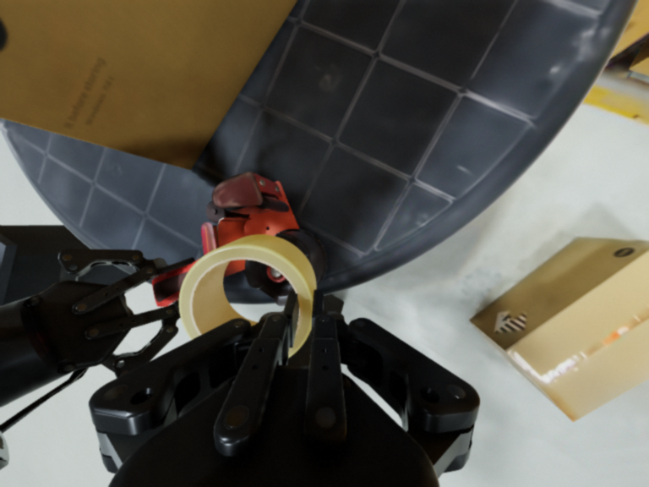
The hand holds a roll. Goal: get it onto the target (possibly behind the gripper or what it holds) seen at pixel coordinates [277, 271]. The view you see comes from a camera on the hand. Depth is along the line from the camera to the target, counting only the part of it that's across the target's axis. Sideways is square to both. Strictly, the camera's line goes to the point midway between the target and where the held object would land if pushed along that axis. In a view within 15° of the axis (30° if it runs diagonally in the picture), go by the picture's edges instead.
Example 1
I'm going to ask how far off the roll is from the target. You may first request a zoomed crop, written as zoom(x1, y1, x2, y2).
zoom(190, 200, 350, 360)
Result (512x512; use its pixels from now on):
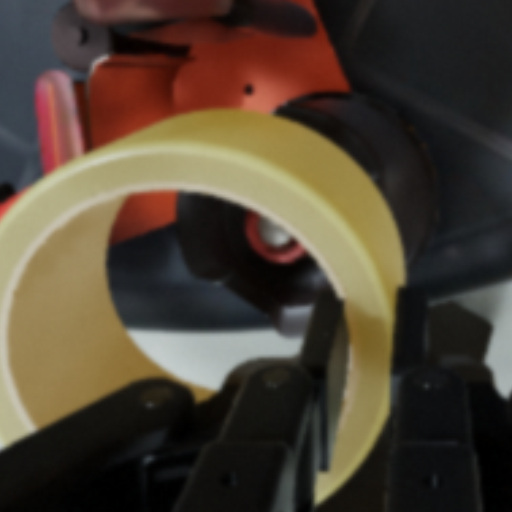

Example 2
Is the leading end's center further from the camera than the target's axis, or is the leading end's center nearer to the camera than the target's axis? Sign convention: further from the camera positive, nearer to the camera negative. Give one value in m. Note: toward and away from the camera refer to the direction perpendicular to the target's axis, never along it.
0.0136

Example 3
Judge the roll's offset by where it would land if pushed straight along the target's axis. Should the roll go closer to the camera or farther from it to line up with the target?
Closer

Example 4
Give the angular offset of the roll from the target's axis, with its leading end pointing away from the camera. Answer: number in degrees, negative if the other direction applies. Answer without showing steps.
7

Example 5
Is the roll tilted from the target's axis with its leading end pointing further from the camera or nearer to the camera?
Further

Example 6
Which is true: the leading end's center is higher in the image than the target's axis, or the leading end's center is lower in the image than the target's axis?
Lower

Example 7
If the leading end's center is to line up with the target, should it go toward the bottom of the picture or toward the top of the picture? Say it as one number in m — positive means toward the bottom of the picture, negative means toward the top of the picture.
-0.0062

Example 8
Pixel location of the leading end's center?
(237, 273)

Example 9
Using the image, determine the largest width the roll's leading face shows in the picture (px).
337 px

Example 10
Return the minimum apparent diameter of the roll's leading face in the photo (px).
312 px

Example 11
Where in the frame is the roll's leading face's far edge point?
(101, 353)

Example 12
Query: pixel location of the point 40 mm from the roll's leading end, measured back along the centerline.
(193, 337)

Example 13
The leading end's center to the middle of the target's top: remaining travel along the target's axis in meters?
0.0103 m

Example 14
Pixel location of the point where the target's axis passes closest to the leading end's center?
(264, 234)

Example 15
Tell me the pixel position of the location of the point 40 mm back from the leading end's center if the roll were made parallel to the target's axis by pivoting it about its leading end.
(160, 319)

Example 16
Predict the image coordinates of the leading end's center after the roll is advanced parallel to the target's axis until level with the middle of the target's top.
(252, 264)
